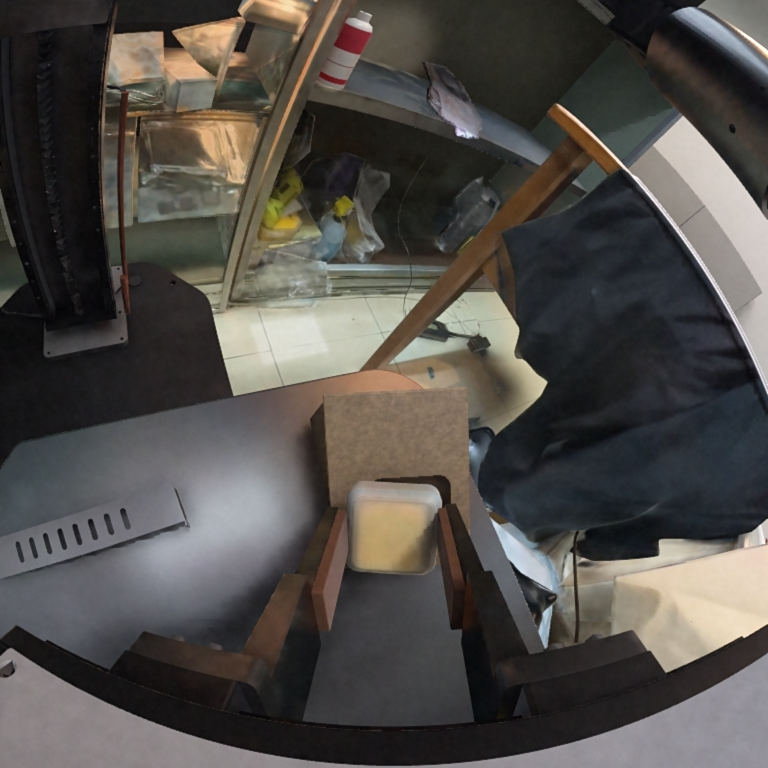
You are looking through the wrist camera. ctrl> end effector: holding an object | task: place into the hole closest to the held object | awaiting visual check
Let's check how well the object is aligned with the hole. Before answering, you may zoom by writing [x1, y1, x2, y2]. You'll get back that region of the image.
[300, 390, 500, 590]
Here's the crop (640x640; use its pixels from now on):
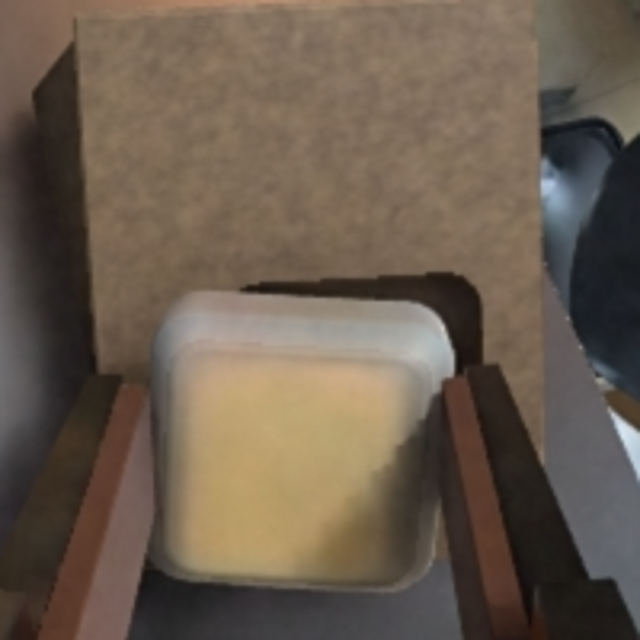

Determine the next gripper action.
Twist the object 6° counterclockwise, as seen from its rear end. Move the object 7.8 mm right and 4.3 mm away from the camera. Then slide it straight in.

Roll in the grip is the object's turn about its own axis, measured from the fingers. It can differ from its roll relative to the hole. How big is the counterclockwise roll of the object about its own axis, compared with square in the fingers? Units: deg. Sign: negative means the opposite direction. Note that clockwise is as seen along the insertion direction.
-6

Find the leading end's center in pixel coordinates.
(296, 428)

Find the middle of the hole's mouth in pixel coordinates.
(357, 400)

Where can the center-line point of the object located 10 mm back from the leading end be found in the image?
(294, 459)

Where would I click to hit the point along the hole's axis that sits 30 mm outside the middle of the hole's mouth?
(363, 483)

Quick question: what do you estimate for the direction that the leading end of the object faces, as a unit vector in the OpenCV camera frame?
[0.04, 0.02, 1.00]

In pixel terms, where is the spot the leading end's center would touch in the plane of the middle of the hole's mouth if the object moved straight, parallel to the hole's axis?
(300, 372)
